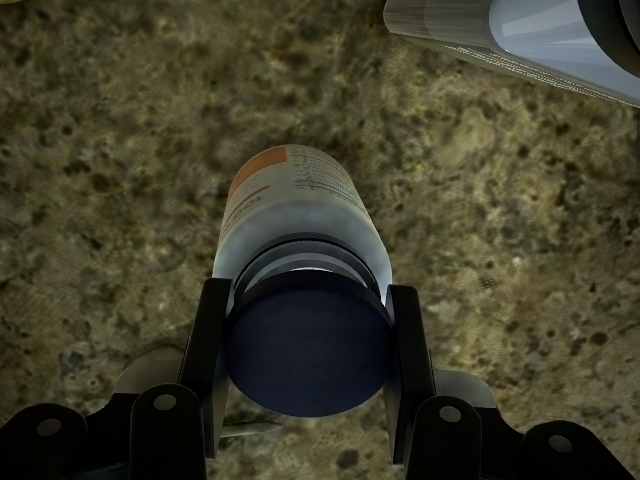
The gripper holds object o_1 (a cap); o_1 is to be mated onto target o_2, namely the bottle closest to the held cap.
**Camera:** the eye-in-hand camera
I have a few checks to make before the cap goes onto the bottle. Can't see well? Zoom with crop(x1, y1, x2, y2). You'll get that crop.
crop(150, 190, 440, 480)
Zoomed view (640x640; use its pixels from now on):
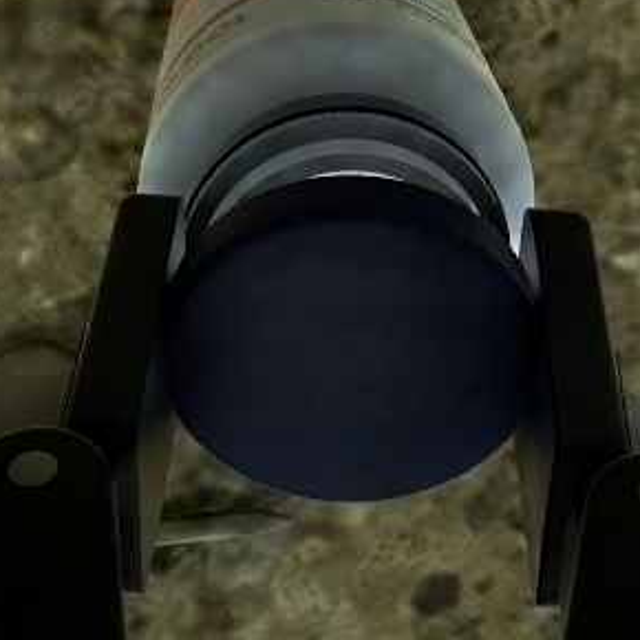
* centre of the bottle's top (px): (348, 293)
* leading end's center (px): (351, 328)
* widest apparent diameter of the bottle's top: 301 px
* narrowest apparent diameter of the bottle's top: 270 px
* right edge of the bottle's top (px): (497, 273)
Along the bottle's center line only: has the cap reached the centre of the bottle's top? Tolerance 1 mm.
no
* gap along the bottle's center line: 9 mm
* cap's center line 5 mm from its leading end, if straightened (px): (354, 351)
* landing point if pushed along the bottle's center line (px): (346, 288)
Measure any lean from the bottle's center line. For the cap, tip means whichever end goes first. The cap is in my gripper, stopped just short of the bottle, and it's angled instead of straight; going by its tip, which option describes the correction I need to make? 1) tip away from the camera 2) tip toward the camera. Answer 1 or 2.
1
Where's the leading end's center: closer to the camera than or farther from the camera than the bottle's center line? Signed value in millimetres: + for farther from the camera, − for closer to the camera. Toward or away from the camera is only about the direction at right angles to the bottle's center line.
-1
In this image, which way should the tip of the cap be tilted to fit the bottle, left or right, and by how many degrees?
Left, 6 degrees
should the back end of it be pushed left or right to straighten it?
right
